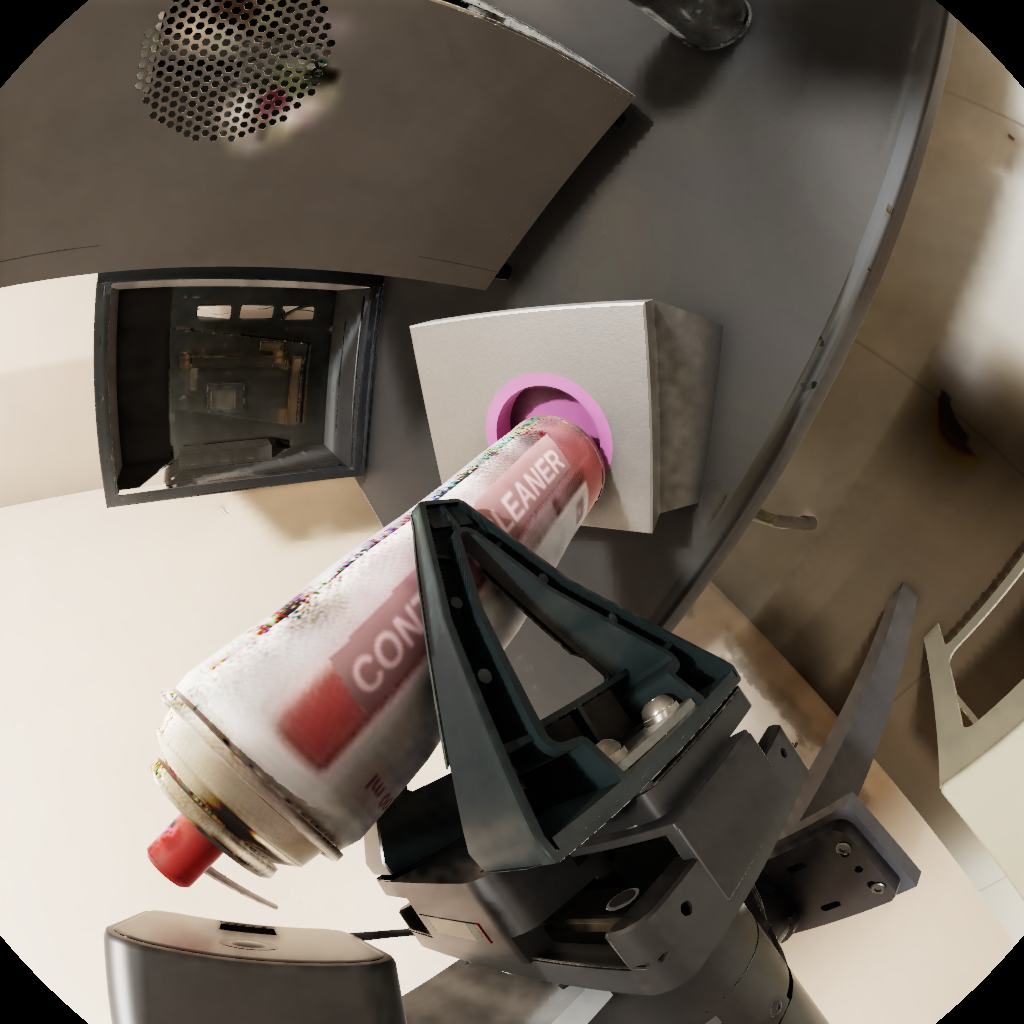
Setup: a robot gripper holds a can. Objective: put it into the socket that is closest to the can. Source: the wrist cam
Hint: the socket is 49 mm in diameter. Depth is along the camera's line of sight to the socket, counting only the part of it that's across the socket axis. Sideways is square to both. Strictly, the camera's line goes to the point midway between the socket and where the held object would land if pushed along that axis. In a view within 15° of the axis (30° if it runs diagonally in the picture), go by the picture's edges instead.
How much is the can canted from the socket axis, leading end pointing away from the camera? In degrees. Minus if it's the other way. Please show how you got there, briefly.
If it were straight, the can would be seen about 33° from end-on
It's seen about 33° from end-on
Its tail end leans 33 - 33 = 0°
=> 0
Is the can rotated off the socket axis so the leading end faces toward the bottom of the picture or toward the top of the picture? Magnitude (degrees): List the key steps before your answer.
Leading end at (553, 467)
50 mm back along its center line: (498, 525)
If it were straight, that would be at (498, 525)
The difference has a component of 0.3 px toward the top of the picture
At about 2.94 px/mm, that's 0.3 / 2.94 = 0.1 mm
Its tail end leans asin(0.1 / 50) = 0° that way
=> 0 degrees
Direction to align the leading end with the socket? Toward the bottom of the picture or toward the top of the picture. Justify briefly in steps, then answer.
Leading end at (553, 467), socket at (545, 441)
Gap along the axis ≈ 3.4 mm
Pushed straight in, it lands at (556, 464)
Its miss has a component of 23.6 px toward the bottom of the picture
Scale that way ≈ 2.33 px/mm
Offset = 23.6 / 2.33 = 10.1 mm
=> Up
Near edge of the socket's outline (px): (582, 404)
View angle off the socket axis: 31 degrees
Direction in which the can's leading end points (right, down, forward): [0.44, -0.47, 0.76]
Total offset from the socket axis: 11.0 mm
